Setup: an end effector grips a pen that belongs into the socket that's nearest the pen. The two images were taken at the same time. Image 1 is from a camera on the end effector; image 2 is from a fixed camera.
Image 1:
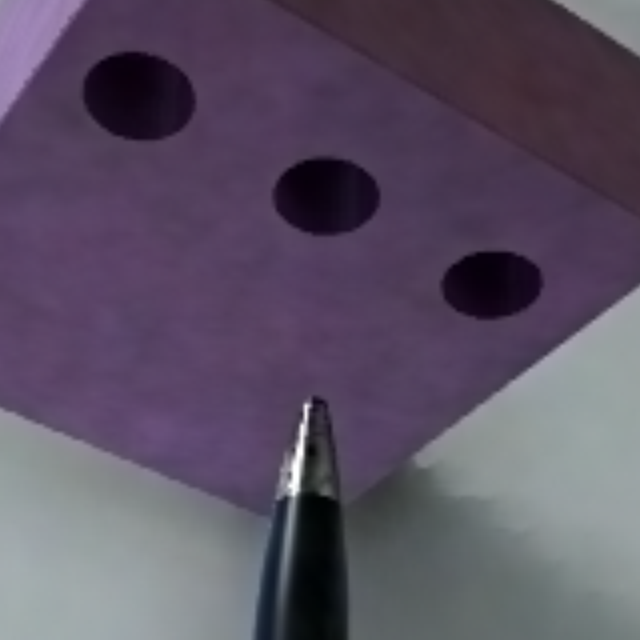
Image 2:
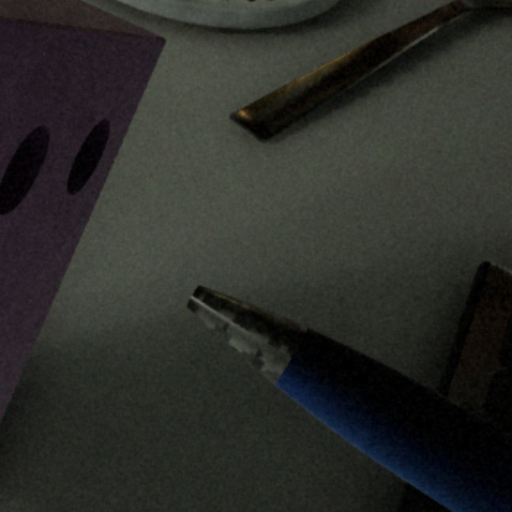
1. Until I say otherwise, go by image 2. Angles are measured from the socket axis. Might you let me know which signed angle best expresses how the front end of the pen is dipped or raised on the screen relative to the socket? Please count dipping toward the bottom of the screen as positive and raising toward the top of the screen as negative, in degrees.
-3.9°
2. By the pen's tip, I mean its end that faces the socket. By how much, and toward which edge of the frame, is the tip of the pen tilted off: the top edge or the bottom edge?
3.9° toward the top edge
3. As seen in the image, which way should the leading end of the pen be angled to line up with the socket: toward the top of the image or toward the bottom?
bottom
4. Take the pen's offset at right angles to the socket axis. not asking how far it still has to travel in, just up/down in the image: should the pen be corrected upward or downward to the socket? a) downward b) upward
b
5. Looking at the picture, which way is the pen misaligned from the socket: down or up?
Down
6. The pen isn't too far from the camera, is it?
Yes, it is.
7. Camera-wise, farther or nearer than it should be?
Farther
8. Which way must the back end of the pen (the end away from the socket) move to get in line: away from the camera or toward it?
Toward it
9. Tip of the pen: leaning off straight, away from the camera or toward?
Toward
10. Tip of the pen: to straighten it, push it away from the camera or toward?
Away
